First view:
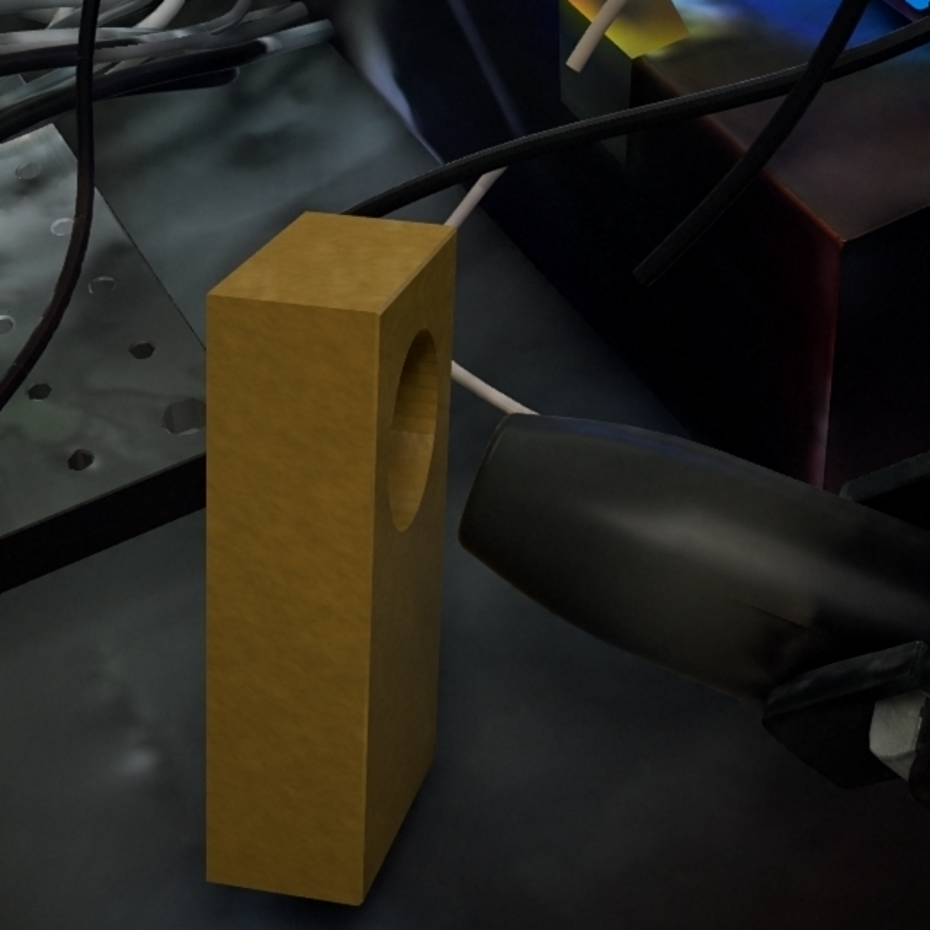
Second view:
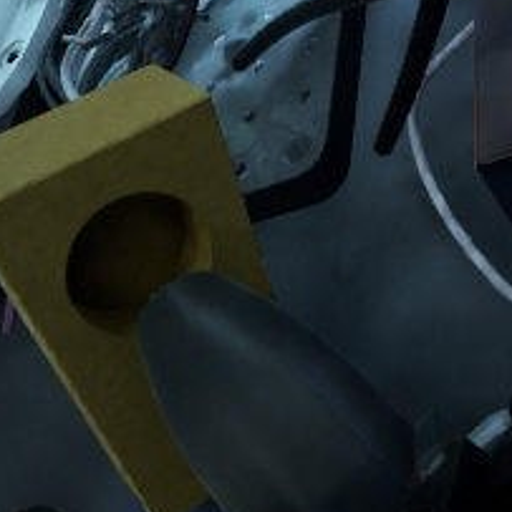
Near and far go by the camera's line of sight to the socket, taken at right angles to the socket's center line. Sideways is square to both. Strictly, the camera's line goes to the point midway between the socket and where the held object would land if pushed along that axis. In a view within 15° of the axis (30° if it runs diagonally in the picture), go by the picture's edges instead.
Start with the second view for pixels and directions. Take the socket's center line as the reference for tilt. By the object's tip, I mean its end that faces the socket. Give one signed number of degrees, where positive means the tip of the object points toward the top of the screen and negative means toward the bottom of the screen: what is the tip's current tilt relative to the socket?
5
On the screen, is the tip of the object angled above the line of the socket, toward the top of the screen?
Yes
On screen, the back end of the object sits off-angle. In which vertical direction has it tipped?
Down
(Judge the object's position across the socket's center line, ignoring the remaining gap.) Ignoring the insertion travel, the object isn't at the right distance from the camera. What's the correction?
Bring it closer to the camera.
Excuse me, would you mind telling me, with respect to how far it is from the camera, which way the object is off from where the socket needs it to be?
Too far from the camera
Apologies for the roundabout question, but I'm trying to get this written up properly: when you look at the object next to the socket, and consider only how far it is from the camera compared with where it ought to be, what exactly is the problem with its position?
It's too far from the camera
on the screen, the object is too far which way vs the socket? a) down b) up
a
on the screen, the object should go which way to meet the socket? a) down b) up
b
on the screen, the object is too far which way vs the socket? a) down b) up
a
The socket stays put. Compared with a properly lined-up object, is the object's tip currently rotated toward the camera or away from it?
The tip is rotated 15° toward the camera.
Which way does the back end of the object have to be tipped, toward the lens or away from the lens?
Toward the lens
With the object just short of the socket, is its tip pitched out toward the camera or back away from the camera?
Out toward the camera
